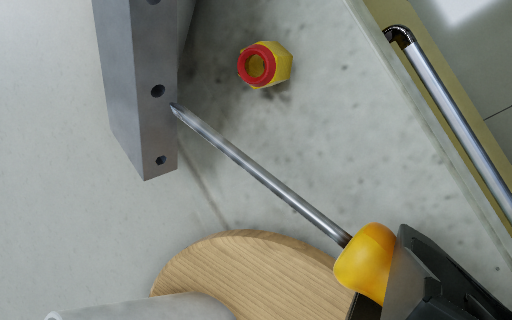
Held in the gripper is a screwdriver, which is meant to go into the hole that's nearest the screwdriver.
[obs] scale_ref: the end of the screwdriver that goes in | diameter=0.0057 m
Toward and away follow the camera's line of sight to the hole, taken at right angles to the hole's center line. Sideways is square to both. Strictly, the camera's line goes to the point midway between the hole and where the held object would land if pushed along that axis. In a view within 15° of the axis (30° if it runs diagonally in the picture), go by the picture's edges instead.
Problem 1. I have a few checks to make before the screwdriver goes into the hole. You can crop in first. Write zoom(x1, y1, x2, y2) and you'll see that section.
zoom(120, 50, 220, 150)
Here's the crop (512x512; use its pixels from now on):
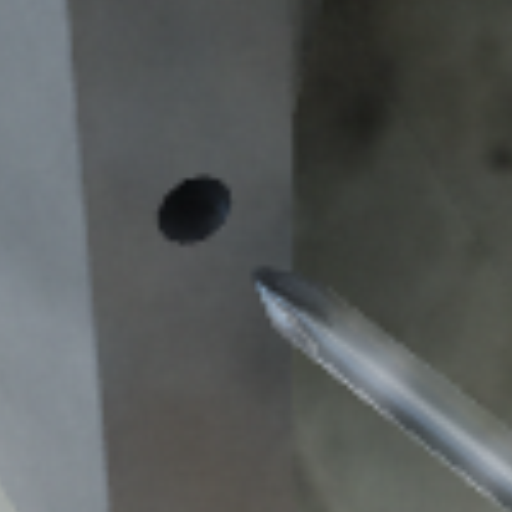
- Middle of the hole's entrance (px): (194, 210)
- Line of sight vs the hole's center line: 43 degrees
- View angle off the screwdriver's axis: 54 degrees
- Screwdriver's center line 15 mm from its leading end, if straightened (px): (334, 370)
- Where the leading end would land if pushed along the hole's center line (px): (242, 255)
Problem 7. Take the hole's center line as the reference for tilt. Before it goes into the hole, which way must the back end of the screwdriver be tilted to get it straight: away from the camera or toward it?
The back end must be tilted 8° toward the camera.
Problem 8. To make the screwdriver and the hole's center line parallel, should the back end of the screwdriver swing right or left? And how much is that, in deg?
11 degrees left
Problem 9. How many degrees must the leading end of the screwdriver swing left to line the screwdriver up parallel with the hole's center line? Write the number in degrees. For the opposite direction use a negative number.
-11
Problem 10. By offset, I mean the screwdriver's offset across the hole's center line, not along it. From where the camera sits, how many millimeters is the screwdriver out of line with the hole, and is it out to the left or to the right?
1 mm, to the right
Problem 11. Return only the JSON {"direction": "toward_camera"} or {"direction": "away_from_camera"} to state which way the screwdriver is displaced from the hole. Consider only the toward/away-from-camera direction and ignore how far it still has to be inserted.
{"direction": "away_from_camera"}
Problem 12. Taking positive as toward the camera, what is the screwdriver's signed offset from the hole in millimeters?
-8 mm
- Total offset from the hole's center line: 0.008 m
